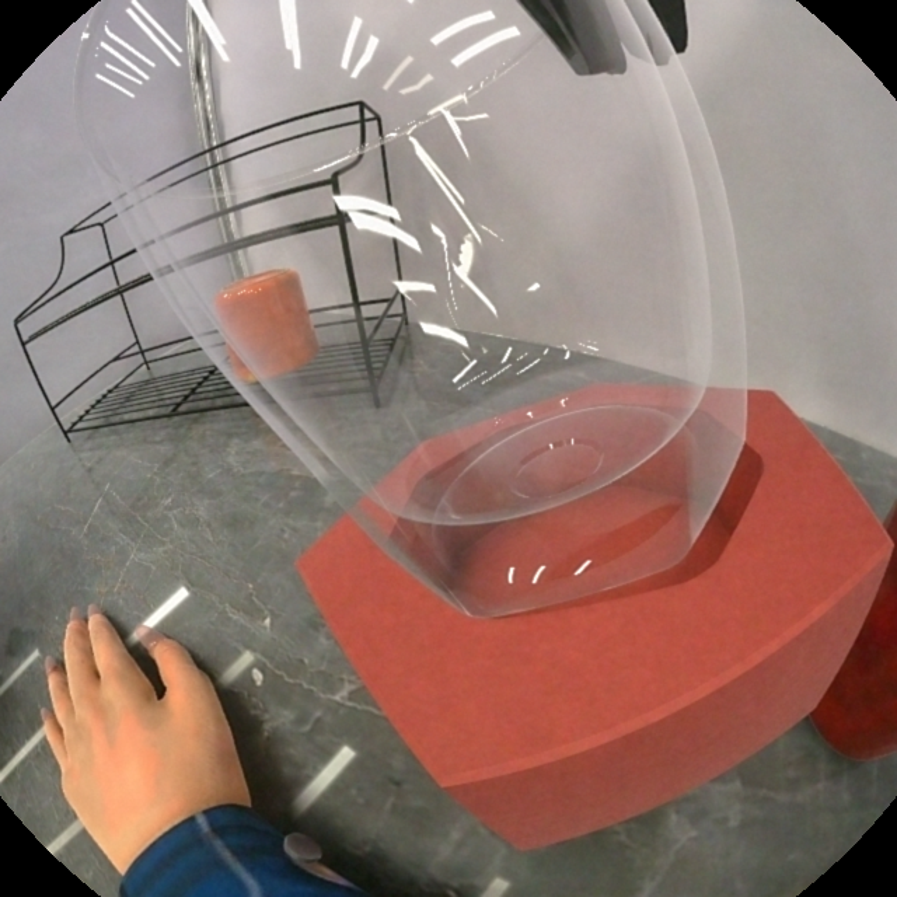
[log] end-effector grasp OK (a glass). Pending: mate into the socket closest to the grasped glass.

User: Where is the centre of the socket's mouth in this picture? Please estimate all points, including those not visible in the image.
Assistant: [568, 471]
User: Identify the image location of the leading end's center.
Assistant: [558, 474]
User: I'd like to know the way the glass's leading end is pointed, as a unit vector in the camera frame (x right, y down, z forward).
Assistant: [0.43, 0.83, 0.35]
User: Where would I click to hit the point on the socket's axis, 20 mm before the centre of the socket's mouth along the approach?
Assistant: [546, 379]
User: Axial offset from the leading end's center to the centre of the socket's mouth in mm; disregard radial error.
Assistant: 5.2 mm
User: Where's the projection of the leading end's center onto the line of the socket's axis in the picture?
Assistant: [563, 449]
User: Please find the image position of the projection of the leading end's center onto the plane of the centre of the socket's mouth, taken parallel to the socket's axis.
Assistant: [563, 499]
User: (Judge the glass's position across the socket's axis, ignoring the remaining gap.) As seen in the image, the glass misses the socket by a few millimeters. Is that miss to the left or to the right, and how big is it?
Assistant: To the left, 2.1 mm
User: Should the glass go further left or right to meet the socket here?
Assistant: right
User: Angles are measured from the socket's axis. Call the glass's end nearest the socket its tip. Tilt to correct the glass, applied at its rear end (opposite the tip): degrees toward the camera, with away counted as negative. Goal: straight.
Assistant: -3.4°
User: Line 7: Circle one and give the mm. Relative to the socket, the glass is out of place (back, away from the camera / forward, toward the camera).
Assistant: Forward, toward the camera, 10.2 mm
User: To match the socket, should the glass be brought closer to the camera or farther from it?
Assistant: Farther
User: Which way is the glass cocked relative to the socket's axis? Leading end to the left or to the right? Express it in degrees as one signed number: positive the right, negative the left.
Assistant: 6.8
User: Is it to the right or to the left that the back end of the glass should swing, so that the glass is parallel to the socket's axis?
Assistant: Right
